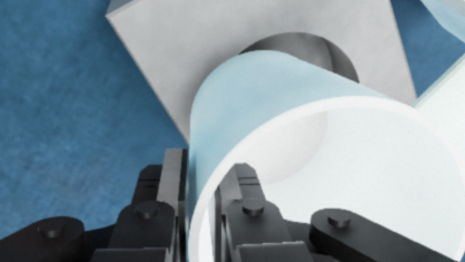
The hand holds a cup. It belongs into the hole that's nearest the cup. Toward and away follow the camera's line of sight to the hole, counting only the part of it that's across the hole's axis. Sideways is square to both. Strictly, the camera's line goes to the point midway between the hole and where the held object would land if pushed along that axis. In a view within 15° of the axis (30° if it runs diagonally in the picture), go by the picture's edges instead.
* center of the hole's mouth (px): x=287, y=109
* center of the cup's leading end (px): x=261, y=122
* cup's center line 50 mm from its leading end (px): x=288, y=164
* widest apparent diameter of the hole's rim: 156 px
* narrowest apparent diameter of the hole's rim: 136 px
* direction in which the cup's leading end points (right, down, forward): [-0.17, -0.38, 0.91]
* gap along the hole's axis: 6.3 mm
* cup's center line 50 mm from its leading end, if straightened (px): x=290, y=177
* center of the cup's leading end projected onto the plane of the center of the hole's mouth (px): x=258, y=116

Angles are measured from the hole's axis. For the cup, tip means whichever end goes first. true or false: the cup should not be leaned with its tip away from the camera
true
